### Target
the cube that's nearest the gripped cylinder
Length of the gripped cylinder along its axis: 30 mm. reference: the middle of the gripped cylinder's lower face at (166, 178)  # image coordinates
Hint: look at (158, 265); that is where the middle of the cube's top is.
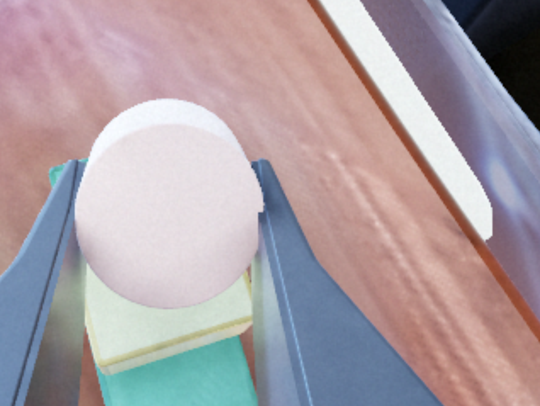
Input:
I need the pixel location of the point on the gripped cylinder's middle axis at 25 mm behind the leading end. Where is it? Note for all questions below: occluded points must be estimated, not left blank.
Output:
(169, 209)
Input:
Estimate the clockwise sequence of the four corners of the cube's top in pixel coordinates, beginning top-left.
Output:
(54, 213), (214, 166), (263, 318), (97, 371)
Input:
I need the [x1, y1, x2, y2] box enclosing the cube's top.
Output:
[54, 166, 263, 371]
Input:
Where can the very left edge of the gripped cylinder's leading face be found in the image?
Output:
(86, 176)
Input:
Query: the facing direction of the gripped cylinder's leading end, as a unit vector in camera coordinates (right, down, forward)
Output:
[-0.07, -0.07, 1.00]
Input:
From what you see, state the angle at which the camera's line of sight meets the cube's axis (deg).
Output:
9°
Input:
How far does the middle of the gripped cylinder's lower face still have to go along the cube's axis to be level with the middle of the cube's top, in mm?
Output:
Hard to tell from nearly end-on: probably 0 to 13 mm. A look from the side would help.
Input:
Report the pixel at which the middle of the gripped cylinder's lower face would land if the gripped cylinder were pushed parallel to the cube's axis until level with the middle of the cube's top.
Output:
(164, 191)
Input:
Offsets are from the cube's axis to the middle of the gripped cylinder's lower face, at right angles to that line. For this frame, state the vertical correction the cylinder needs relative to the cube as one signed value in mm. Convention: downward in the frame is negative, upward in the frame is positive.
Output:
-13.7 mm
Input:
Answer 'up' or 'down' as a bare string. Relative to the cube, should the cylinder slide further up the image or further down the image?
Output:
down
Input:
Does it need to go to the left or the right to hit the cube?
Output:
left
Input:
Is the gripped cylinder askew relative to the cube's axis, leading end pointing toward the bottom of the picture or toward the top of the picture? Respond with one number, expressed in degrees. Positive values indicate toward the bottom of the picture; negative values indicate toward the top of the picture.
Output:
-24
